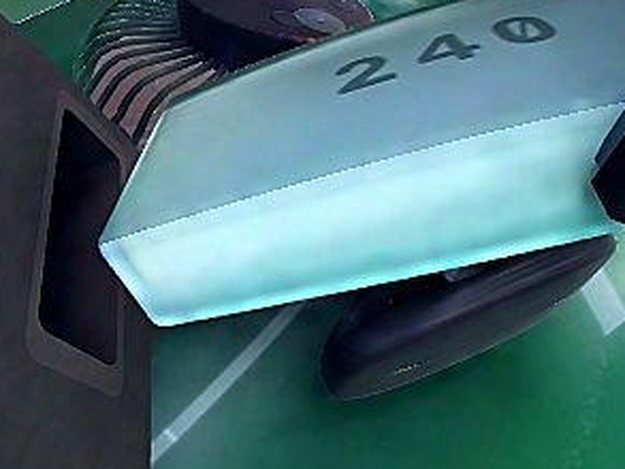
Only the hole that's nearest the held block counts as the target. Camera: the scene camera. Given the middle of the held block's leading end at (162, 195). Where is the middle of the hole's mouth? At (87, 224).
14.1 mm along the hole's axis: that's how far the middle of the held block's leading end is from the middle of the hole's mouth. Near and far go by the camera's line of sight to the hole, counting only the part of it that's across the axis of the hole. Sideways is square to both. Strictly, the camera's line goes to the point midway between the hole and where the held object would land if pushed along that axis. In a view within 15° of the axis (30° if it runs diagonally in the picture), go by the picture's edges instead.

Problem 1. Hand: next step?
Swing the held block's rear end 3° up in the image and 4° farther from the camera, pivoting on its leading end. Turn it 19° counterclockwise, as seen from its rear end. Then push it straight in.

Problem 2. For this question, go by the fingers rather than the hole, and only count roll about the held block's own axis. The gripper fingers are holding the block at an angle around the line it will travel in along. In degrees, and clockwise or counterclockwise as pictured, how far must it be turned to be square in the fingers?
11 degrees, counterclockwise

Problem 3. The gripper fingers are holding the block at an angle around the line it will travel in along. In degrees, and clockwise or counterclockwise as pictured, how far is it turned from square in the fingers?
11 degrees, clockwise
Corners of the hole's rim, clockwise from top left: (64, 105), (120, 160), (116, 369), (37, 327)
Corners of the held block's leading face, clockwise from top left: (165, 97), (205, 165), (154, 333), (88, 247)
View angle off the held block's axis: 64°
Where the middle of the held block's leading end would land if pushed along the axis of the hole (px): (89, 226)
